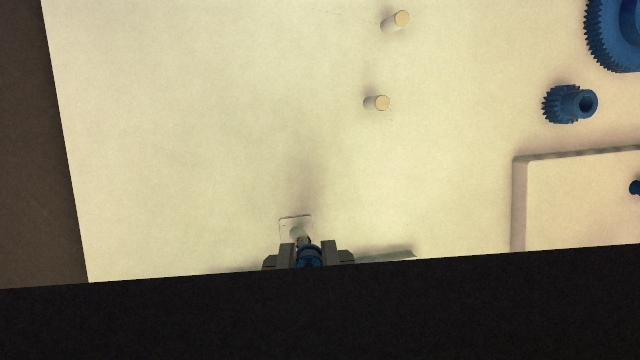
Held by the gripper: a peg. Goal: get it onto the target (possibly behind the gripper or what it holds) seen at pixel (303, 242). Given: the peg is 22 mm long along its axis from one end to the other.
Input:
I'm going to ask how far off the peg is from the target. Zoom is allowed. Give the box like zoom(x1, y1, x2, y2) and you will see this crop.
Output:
zoom(270, 220, 370, 320)
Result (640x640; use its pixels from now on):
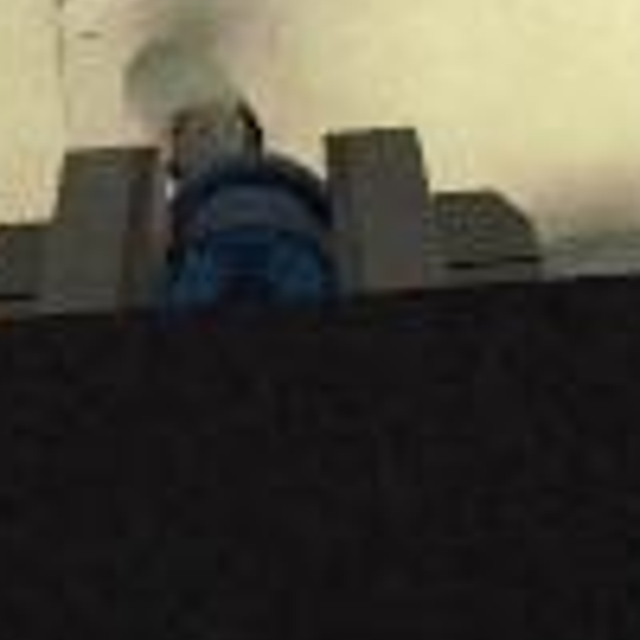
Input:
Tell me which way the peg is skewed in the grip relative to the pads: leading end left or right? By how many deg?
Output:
Right, 1 degree
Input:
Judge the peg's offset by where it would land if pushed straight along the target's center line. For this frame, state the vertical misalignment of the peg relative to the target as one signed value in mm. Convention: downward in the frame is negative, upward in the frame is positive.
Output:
-6.2 mm
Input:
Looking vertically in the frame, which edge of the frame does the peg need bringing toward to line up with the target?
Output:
The top edge
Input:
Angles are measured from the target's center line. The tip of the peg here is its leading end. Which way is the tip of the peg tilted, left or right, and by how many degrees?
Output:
Right, 13 degrees
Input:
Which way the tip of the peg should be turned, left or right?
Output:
It should be turned to the left.
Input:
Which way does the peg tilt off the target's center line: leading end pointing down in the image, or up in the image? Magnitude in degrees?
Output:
Up, 1 degree
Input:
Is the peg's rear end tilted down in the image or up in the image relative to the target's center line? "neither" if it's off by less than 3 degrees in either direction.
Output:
neither
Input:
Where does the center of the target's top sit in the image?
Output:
(213, 145)
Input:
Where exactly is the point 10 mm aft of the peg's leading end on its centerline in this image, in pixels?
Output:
(251, 287)
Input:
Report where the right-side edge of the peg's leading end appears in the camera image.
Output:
(347, 235)
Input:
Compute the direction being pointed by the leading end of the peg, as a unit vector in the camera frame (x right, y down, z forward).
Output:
[-0.02, -0.19, 0.98]
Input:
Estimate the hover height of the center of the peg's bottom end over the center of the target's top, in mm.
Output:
3.1 mm
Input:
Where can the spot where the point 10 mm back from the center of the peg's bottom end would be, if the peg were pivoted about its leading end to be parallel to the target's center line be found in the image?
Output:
(283, 283)
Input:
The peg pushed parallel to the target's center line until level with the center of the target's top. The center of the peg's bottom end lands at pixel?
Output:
(243, 221)
